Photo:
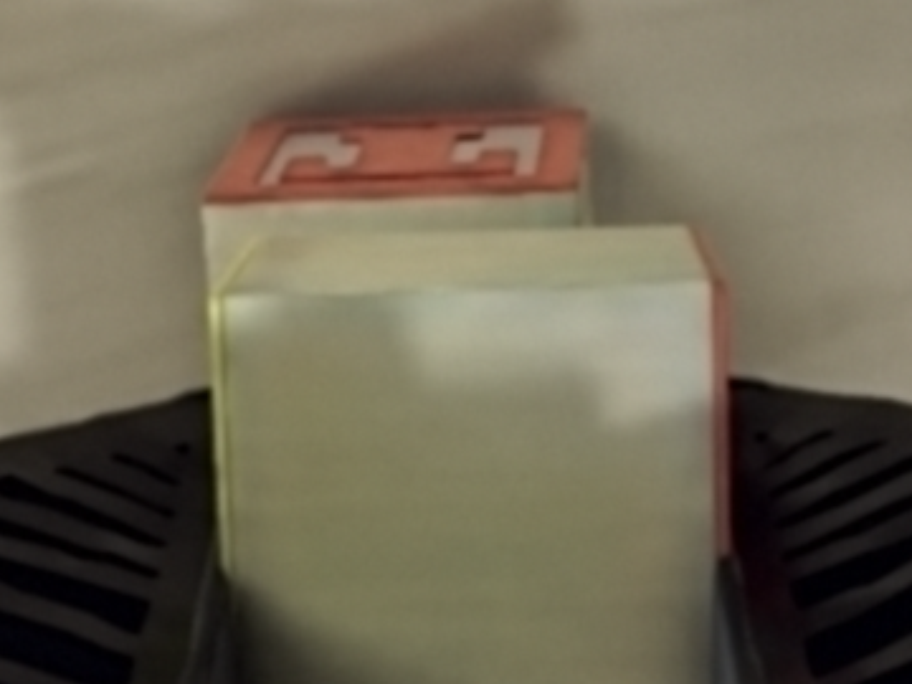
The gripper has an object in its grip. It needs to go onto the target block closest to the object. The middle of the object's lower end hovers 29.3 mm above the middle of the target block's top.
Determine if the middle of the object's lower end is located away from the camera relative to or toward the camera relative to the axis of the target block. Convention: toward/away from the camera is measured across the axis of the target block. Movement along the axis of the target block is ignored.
Toward
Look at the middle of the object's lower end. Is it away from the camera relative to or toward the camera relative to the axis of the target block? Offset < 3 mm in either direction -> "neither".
Toward
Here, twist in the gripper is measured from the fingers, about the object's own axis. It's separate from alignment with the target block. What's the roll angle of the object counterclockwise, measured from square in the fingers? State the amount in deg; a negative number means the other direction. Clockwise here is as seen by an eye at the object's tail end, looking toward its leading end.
-1
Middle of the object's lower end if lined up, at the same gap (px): [364, 496]
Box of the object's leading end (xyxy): [253, 225, 706, 653]
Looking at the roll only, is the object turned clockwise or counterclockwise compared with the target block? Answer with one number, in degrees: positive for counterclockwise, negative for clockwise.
-1
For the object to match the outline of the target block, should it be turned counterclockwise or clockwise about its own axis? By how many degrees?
Counterclockwise, 1°
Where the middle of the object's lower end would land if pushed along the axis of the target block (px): [505, 328]
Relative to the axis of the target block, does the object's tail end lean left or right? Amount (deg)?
Right, 1°
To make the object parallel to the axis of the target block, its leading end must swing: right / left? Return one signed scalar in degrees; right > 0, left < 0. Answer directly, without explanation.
+1
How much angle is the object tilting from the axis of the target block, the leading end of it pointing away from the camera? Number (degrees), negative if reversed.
+7
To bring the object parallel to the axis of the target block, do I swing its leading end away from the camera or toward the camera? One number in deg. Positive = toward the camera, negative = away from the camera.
+7
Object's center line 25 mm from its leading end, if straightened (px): [457, 565]
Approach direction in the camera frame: [0.01, -0.28, 0.96]
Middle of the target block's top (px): [400, 377]
